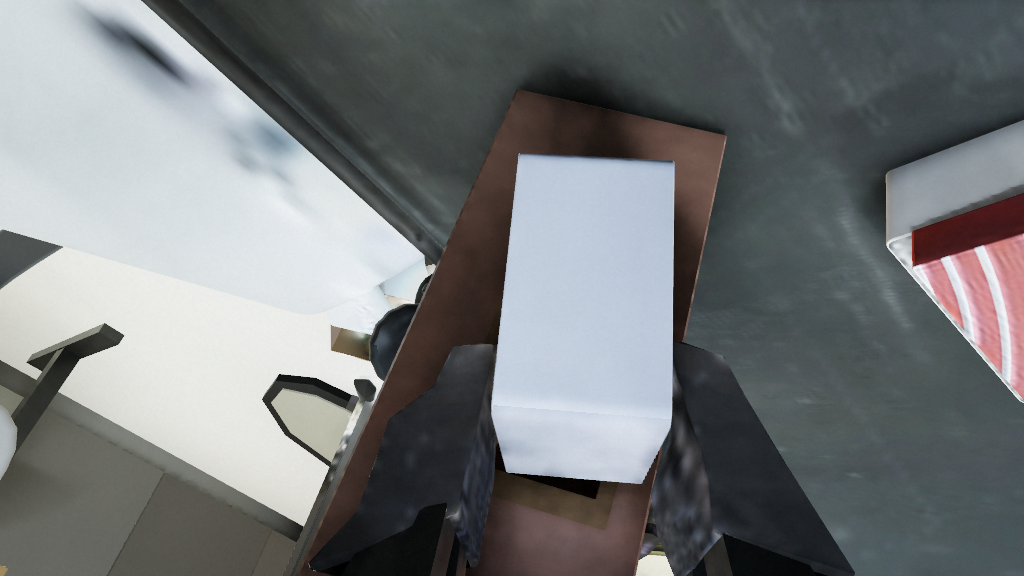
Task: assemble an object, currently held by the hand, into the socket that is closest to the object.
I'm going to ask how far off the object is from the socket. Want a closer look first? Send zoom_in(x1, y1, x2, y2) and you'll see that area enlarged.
zoom_in(340, 26, 890, 576)
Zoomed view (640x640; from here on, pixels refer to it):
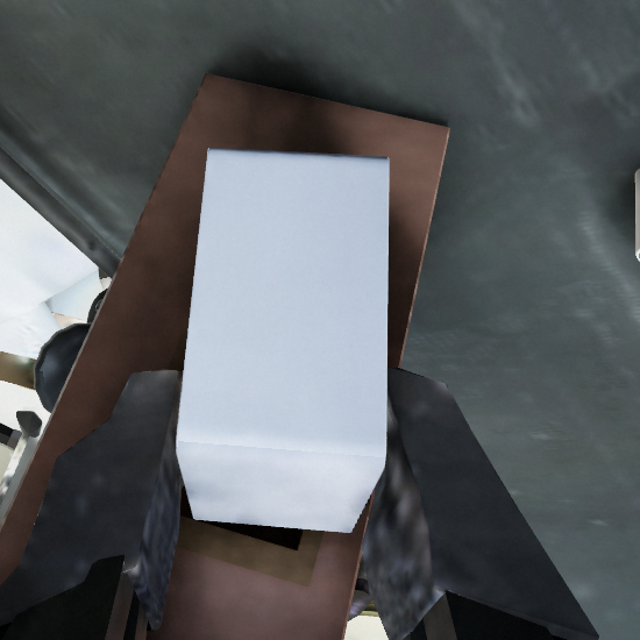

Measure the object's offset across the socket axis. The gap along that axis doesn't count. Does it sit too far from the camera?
No.

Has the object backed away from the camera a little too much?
No

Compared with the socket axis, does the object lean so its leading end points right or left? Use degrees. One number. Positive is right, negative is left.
+2

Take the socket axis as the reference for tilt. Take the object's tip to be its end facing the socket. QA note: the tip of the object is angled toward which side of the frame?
Right

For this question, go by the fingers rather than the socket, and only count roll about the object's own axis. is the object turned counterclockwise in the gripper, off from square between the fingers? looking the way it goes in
no

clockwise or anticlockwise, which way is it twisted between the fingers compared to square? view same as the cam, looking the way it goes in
clockwise

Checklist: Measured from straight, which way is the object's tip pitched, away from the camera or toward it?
The tip is pitched 10° away from the camera.

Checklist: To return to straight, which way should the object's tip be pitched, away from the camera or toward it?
The tip should be pitched 10° toward the camera.

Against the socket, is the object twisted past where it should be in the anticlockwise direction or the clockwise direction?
anticlockwise

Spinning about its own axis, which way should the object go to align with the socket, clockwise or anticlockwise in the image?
It should go clockwise.

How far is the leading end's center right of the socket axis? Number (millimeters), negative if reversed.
+4

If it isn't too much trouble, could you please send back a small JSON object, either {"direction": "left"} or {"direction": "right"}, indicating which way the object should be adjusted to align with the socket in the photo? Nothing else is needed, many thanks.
{"direction": "left"}

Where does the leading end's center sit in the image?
(279,398)

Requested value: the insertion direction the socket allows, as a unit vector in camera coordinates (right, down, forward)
[-0.02, 0.57, 0.82]

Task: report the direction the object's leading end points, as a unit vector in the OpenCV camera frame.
[0.05, 0.43, 0.90]

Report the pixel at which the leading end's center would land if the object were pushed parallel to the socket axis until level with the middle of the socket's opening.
(275,419)

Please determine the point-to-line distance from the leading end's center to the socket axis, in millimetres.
4 mm
